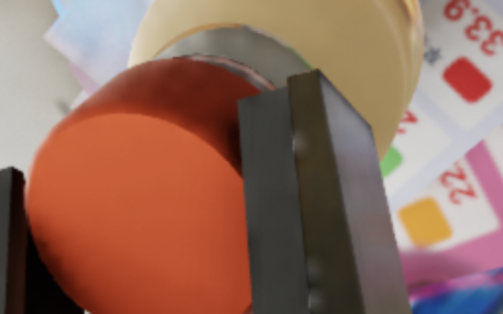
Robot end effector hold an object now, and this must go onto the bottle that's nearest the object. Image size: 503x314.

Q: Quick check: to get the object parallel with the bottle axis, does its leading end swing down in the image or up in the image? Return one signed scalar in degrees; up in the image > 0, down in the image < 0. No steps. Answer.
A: -6

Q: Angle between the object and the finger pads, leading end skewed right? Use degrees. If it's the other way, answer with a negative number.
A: +1

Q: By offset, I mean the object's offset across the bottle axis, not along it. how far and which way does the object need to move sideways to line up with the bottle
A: 1 mm right

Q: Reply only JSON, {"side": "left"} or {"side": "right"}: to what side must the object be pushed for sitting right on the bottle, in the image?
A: {"side": "right"}

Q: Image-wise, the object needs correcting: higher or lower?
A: Higher

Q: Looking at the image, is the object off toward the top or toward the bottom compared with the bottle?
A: It's off toward the bottom of the image.

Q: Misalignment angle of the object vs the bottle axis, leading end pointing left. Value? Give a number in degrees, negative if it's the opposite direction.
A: -3

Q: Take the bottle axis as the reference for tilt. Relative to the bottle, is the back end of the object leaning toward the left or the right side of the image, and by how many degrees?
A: Toward the left side, 3 degrees
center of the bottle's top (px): (205, 152)
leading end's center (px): (187, 174)
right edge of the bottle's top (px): (312, 164)
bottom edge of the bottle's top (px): (203, 250)
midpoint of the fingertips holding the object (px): (152, 154)
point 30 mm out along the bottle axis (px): (147, 219)
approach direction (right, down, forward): [0.32, -0.28, 0.91]
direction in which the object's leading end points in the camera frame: [0.36, -0.37, 0.86]
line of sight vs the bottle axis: 24 degrees
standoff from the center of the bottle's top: 6 mm
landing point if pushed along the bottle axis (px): (198, 162)
